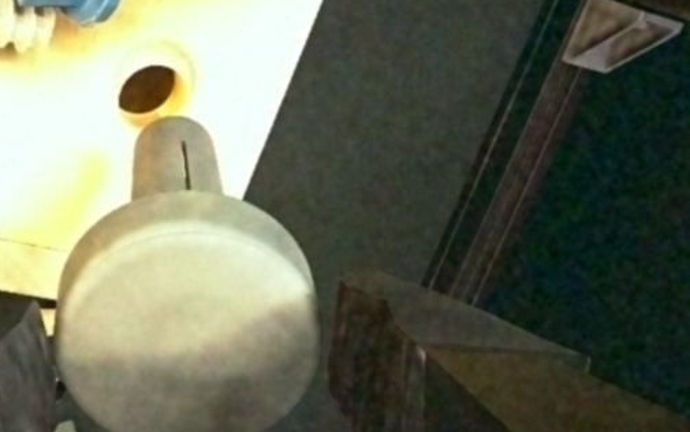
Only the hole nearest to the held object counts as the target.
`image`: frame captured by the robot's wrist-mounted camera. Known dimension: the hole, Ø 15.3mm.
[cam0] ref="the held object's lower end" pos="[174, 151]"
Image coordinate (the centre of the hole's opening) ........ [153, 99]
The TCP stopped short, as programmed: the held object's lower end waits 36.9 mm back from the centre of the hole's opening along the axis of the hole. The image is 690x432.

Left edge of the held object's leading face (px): [133, 151]
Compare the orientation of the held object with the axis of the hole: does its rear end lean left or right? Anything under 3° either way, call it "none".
Left
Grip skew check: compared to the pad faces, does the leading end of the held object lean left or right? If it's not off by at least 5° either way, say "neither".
neither
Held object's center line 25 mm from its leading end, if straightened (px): [217, 219]
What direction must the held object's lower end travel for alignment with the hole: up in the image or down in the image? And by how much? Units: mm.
4.7 mm down
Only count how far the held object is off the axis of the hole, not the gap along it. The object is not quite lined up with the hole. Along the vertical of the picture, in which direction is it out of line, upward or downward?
Upward
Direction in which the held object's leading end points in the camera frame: [-0.01, -0.38, 0.93]
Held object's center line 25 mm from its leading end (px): [179, 223]
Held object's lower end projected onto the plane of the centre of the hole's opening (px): [128, 81]
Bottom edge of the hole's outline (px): [153, 133]
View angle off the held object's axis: 25°
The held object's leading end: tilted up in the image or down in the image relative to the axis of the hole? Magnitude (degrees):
1° up
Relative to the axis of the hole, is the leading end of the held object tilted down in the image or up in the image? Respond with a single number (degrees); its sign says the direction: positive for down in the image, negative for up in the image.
-1
